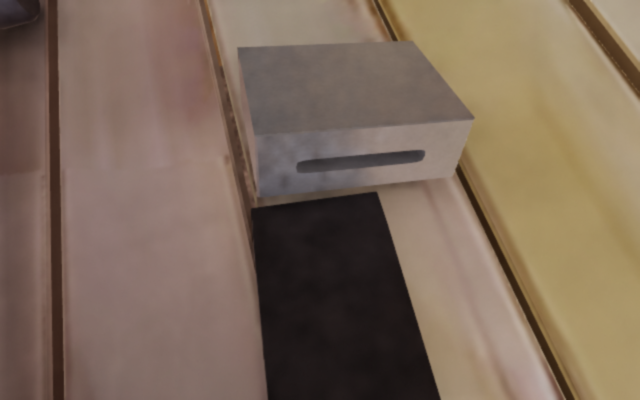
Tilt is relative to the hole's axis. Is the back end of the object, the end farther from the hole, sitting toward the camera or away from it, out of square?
Away from it
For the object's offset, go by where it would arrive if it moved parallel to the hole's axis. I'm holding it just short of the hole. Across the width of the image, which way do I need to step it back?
To the right.
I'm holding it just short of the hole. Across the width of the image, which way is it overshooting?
To the left.
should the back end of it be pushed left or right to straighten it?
right
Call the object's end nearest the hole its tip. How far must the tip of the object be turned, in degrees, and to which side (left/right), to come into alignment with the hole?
4.4 degrees, left
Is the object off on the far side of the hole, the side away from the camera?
Yes
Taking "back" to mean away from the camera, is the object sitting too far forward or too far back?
too far back
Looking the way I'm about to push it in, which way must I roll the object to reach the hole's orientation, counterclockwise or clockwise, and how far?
Clockwise, 6.0°.
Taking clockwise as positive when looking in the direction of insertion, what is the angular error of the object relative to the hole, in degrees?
-6.0°
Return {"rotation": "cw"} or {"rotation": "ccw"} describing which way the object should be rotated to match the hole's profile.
{"rotation": "cw"}
